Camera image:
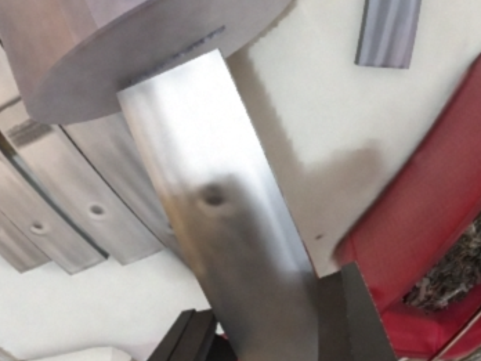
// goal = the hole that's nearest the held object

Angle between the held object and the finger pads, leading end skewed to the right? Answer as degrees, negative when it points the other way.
1
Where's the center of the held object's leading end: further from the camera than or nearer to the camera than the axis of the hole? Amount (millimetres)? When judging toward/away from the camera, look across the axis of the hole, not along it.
nearer, 2 mm
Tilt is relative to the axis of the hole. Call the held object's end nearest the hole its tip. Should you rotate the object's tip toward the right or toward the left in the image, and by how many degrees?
Toward the left, 6°
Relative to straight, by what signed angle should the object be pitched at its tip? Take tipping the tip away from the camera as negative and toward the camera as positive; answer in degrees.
-6°
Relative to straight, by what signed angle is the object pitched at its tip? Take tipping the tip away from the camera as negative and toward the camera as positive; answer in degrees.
+6°
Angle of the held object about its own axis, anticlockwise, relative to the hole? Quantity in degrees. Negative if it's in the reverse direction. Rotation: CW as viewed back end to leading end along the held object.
1
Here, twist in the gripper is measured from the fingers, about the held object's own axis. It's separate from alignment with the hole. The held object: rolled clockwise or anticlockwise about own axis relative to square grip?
clockwise
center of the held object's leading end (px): x=167, y=72
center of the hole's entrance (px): x=175, y=57
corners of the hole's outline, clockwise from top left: x=122, y=85, x=224, y=24, x=227, y=29, x=130, y=86
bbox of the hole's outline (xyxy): [122, 24, 227, 86]
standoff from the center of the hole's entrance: 3 mm
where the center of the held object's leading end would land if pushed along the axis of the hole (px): x=162, y=62
